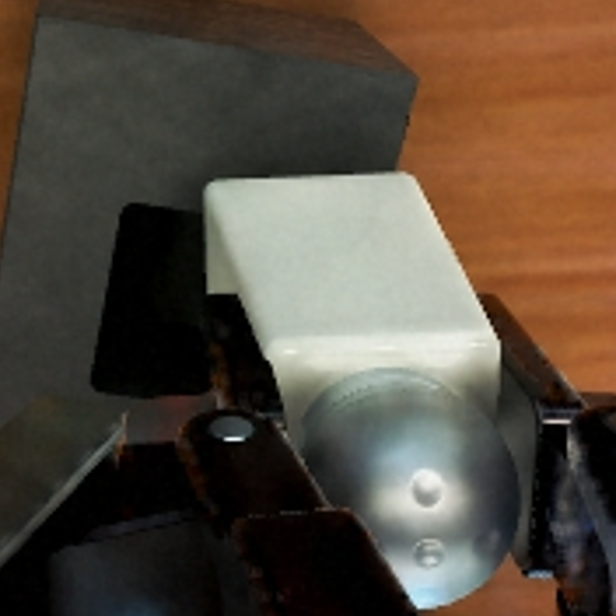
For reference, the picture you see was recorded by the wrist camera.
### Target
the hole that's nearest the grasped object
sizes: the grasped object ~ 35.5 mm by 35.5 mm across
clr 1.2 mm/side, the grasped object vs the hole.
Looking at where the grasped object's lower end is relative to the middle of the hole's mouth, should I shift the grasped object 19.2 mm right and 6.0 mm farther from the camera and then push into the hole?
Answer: Not yet. That move goes the wrong way. Turn the grasped object 12° clockwise, as seen from its tail end. Move the grasped object 19.2 mm left and 6.0 mm farther from the camera. Then slide it straight in.

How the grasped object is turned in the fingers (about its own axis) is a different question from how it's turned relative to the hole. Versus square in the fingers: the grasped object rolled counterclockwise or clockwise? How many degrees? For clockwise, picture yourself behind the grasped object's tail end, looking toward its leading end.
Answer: 2° counterclockwise

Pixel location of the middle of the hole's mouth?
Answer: (207, 313)

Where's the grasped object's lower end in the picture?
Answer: (309, 272)

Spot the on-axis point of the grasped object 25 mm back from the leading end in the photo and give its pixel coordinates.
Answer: (336, 335)

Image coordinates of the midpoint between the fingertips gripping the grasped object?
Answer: (346, 355)

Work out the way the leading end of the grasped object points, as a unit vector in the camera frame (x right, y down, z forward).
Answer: [0.03, -0.25, 0.97]

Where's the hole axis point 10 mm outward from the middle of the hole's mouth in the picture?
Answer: (213, 338)

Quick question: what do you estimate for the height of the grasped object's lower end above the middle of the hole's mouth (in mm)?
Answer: 9.1

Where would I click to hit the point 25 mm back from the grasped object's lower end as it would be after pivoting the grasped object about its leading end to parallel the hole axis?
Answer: (338, 338)

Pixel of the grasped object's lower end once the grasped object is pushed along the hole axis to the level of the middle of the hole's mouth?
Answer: (300, 252)
